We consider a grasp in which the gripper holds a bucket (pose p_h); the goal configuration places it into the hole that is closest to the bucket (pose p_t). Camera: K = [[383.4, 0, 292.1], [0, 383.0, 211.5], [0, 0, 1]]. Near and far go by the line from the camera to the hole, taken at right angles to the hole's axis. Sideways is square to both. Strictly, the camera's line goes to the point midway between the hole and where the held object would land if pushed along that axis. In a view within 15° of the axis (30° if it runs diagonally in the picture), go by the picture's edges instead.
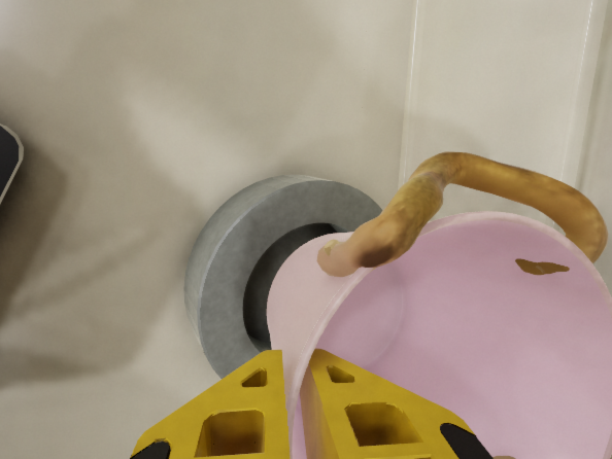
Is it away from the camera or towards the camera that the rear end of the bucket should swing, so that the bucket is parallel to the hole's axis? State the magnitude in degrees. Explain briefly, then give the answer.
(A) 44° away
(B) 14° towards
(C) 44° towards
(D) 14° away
Leading end at x=337, y=305
50 mm back along its center line: x=392, y=347
If it were straight, that would be at x=414, y=360
The difference has a component of 21.8 px towards the camera
At about 1.85 px/mm, that's 21.8 / 1.85 = 11.8 mm
Its rear end leans asin(11.8 / 50) = 14° that way, so its leading end points away from the camera
=> D
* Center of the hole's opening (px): x=313, y=295
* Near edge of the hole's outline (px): x=260, y=257
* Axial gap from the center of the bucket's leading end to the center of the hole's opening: 20.0 mm
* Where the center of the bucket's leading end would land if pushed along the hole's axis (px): x=316, y=290
